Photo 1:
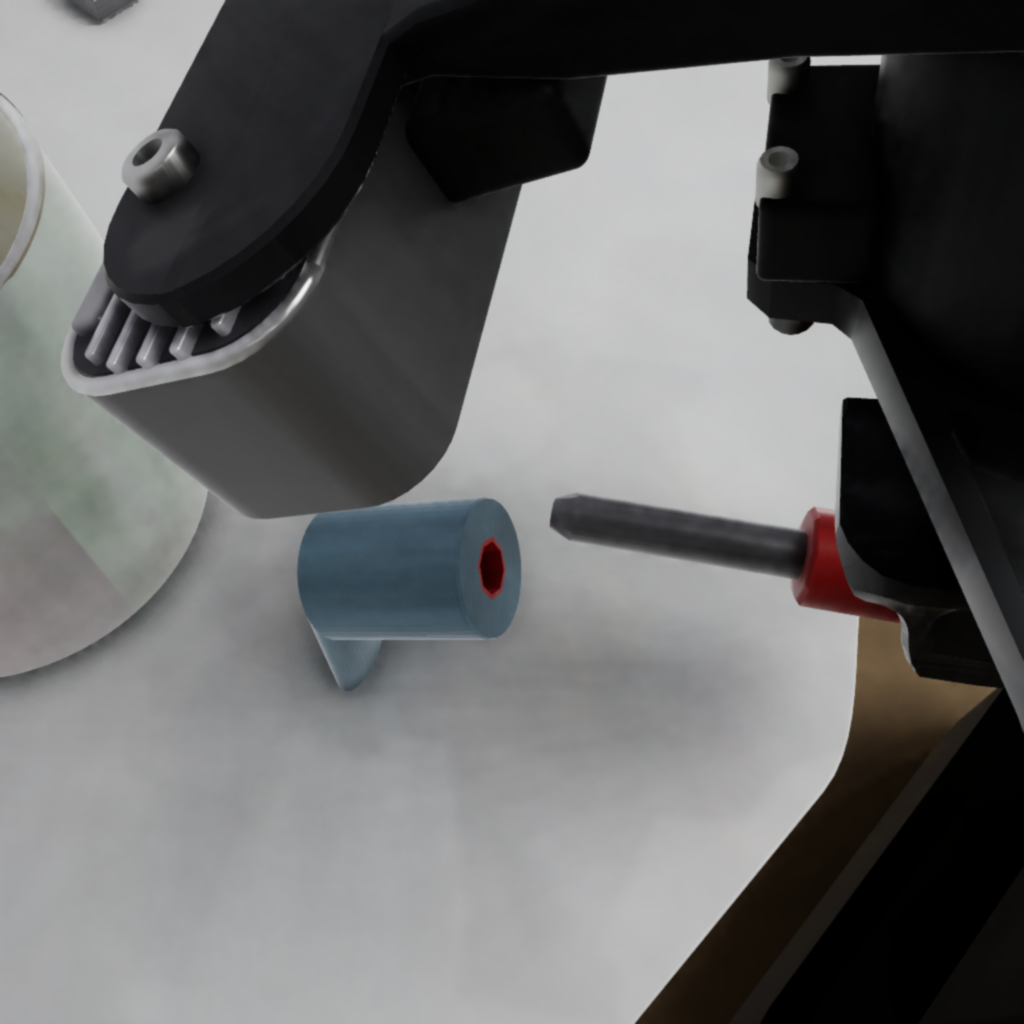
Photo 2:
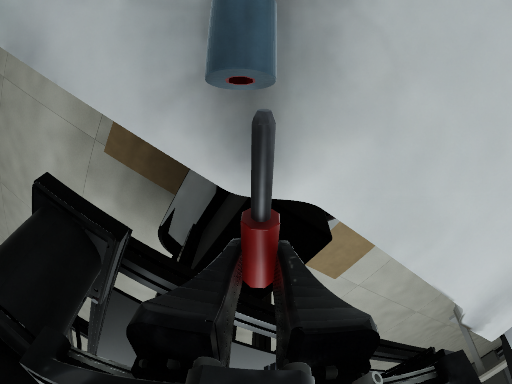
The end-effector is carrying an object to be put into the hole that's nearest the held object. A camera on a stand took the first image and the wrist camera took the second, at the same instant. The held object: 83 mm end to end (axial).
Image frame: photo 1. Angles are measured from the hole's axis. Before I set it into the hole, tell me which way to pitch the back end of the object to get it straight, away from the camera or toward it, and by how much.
Toward the camera by 20.9°
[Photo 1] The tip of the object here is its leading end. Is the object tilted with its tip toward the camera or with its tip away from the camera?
It's tilted 20.9° with its tip toward the camera.
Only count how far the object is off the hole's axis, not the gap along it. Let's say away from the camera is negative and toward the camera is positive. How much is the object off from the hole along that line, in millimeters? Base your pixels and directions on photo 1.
-1.3 mm
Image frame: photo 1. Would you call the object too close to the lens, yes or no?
No
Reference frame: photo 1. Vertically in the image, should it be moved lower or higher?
Lower
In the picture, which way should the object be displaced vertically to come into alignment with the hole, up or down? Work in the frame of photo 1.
Down
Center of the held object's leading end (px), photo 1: (551, 512)
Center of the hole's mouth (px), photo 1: (492, 568)
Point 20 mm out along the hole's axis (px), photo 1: (597, 564)
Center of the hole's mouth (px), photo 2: (240, 80)
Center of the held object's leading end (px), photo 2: (264, 110)
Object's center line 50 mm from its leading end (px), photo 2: (260, 228)
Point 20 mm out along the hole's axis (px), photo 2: (238, 136)
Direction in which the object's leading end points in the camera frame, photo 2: [0.02, -0.85, -0.53]
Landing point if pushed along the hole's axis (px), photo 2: (264, 77)
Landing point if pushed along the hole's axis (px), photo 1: (493, 516)
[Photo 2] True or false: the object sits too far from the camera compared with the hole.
False
